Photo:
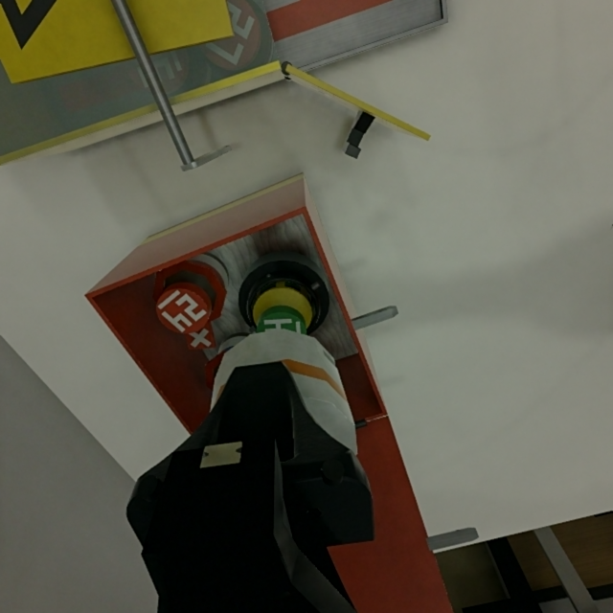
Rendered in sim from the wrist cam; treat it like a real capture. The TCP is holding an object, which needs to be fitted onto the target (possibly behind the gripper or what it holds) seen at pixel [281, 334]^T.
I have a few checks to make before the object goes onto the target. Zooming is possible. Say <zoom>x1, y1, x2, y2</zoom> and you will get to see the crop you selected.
<zoom>140, 210, 370, 440</zoom>
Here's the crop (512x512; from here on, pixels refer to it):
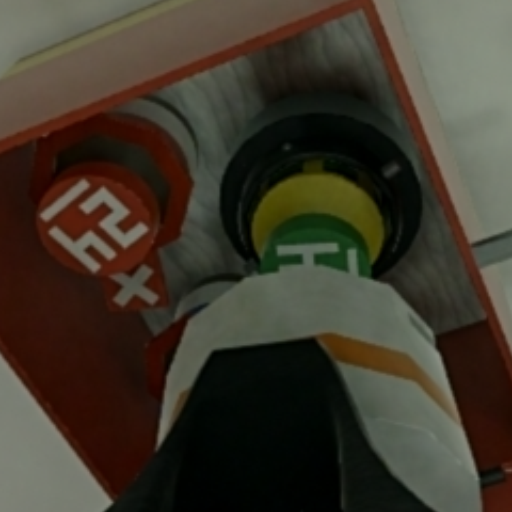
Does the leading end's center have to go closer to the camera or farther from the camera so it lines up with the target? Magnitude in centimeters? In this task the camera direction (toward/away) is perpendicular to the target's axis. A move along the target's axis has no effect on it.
farther, 0.4 cm
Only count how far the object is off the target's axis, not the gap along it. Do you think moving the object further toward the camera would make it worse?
Yes
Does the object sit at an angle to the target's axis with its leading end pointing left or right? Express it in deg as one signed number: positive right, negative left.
-5.5
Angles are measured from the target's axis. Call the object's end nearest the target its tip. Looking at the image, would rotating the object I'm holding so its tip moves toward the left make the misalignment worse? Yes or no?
Yes
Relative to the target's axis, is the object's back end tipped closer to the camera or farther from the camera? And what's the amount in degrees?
closer, 1.3°
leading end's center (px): (306, 380)
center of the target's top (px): (314, 277)
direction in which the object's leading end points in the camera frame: [-0.12, -0.46, 0.88]
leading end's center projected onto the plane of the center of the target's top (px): (313, 265)
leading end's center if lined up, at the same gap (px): (307, 394)
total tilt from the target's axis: 5.7°
